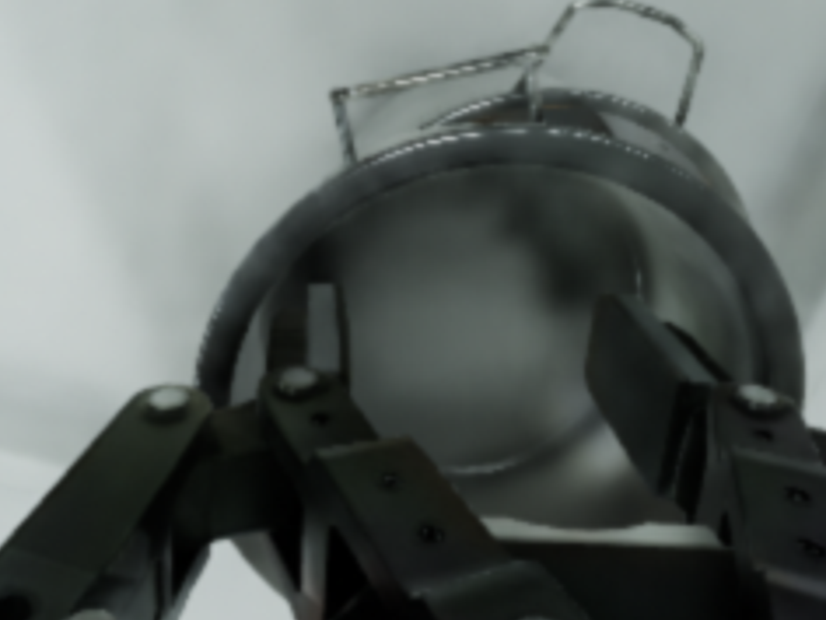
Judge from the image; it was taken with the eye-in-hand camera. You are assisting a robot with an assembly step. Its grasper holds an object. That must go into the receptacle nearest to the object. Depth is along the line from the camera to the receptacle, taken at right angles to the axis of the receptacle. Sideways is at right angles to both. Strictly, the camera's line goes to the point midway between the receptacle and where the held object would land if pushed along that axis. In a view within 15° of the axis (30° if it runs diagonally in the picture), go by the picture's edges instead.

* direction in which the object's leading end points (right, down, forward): [0.01, -0.30, 0.95]
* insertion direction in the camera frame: [0.01, -0.31, 0.95]
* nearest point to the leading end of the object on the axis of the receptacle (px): (538,310)
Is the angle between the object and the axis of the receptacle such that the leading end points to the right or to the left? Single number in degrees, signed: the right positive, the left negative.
0
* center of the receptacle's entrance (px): (536,307)
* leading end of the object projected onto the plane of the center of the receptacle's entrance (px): (452,310)
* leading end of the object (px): (453,314)
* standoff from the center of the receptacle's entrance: 1.6 mm
